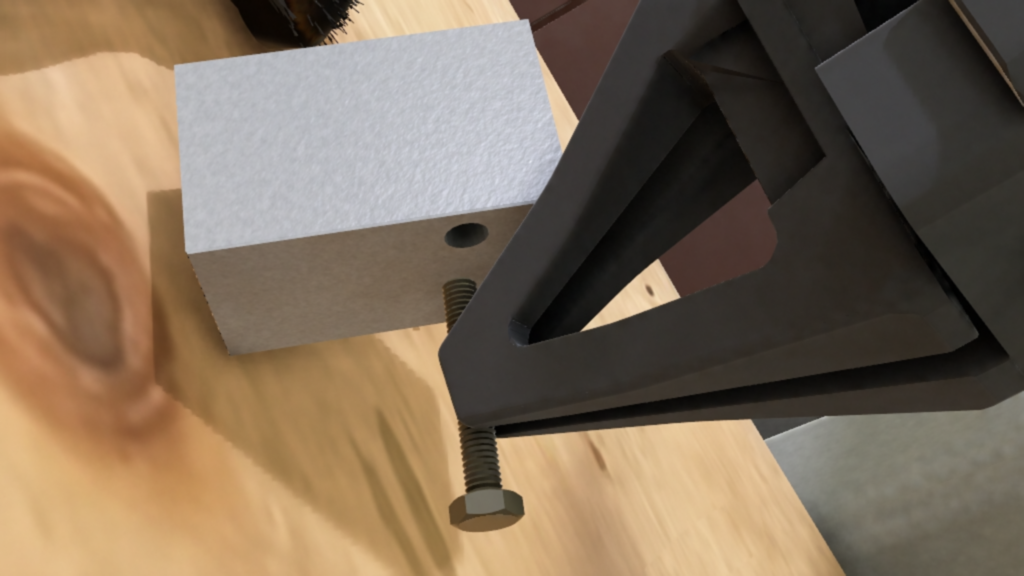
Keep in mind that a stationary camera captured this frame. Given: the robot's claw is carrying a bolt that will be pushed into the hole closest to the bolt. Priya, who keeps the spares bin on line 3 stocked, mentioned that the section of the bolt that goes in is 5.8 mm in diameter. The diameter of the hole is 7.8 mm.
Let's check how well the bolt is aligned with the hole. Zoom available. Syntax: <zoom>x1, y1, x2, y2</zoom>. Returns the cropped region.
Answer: <zoom>340, 210, 500, 370</zoom>
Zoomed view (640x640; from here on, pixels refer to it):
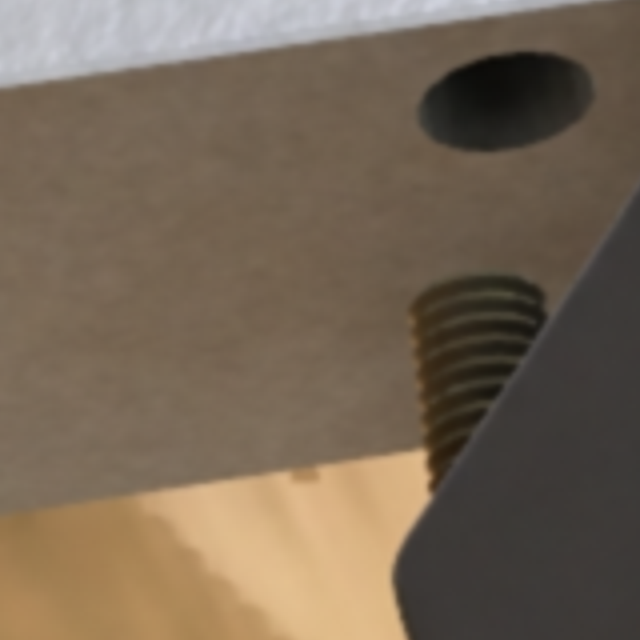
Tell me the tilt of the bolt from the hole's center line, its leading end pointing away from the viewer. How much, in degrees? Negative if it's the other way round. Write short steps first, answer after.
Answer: If it were straight, the bolt would be seen about 60° from end-on
It's seen about 63° from end-on
Its tail end leans 63 - 60 = 3° away from the viewer, so its leading end points toward the viewer
Answer: -3
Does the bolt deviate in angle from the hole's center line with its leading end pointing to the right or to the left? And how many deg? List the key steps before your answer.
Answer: Leading end at (476, 297)
10 mm back along its center line: (502, 514)
If it were straight, that would be at (516, 506)
The difference has a component of 14.7 px to the left
At about 24.51 px/mm, that's 14.7 / 24.51 = 0.6 mm
Its tail end leans asin(0.6 / 10) = 3° that way, so its leading end points to the right
Answer: right, 3°
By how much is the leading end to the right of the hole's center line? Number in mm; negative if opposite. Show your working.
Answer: Leading end at (476, 297), hole at (506, 102)
Gap along the axis ≈ 11.6 mm
Pushed straight in, it lands at (432, 66)
Its miss has a component of 66.1 px to the left
Scale that way ≈ 23.07 px/mm
Offset = 66.1 / 23.07 = 2.9 mm
Answer: -2.9
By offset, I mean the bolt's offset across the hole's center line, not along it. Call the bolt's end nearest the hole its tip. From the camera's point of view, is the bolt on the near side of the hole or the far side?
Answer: The near side.
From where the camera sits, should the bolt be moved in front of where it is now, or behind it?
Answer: behind
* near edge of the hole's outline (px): (497, 54)
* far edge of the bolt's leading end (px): (482, 327)
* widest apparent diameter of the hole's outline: 182 px
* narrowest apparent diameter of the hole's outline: 95 px
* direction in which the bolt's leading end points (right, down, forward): [-0.13, -0.89, 0.44]
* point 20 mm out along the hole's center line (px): (586, 502)
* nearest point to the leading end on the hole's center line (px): (551, 330)
